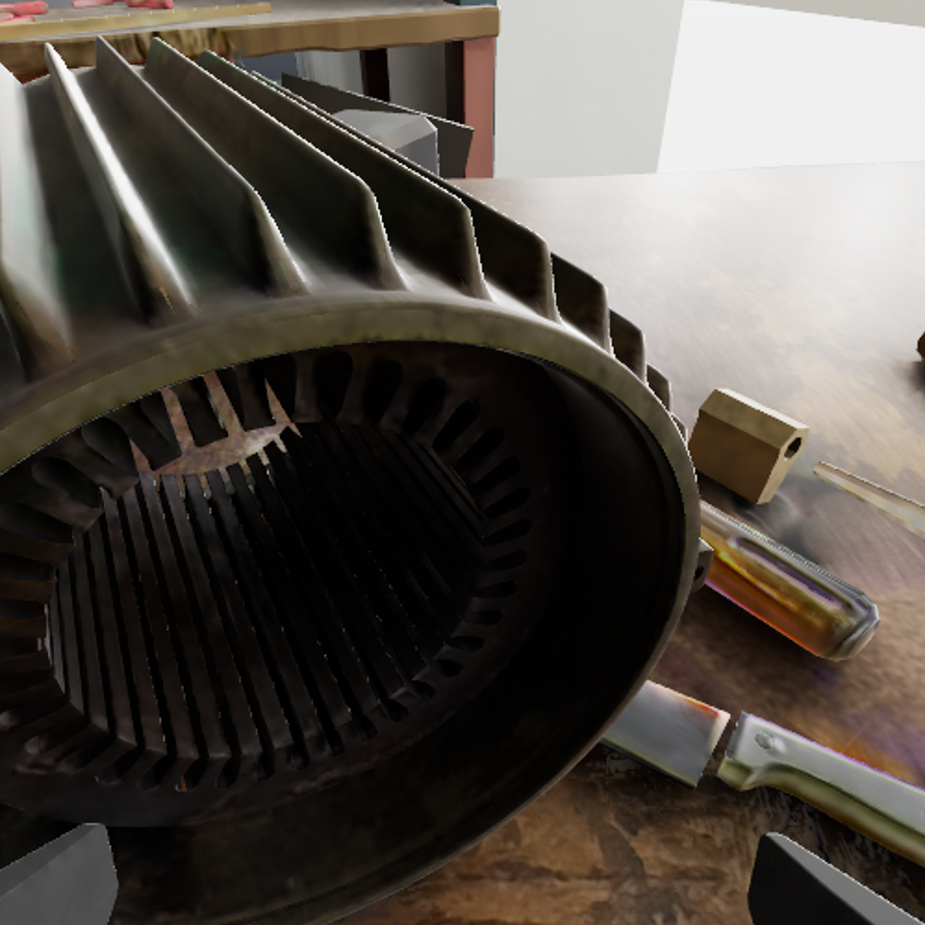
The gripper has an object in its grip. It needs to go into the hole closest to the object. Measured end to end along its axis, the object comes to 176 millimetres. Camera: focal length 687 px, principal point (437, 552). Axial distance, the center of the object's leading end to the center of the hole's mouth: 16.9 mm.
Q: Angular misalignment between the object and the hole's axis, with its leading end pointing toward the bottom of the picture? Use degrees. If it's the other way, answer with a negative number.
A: 0
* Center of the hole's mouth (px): (792, 448)
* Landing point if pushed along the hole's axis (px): (782, 449)
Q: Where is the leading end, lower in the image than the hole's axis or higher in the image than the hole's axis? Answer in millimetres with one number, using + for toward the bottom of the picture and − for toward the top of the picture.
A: 2
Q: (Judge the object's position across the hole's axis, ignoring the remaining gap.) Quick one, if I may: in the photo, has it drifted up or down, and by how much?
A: Down, 2 mm
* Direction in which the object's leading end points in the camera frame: [-0.38, -0.51, 0.77]
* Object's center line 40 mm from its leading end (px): (905, 511)
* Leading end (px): (818, 467)
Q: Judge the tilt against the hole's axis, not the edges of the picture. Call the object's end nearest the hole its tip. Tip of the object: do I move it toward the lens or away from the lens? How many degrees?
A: Toward the lens, 13°
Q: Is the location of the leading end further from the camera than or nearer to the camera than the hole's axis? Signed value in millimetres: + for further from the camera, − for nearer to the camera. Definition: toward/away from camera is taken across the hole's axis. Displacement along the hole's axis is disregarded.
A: -9
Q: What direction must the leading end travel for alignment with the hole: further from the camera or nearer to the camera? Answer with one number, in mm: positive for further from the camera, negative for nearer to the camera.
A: 9
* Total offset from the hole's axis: 9 mm
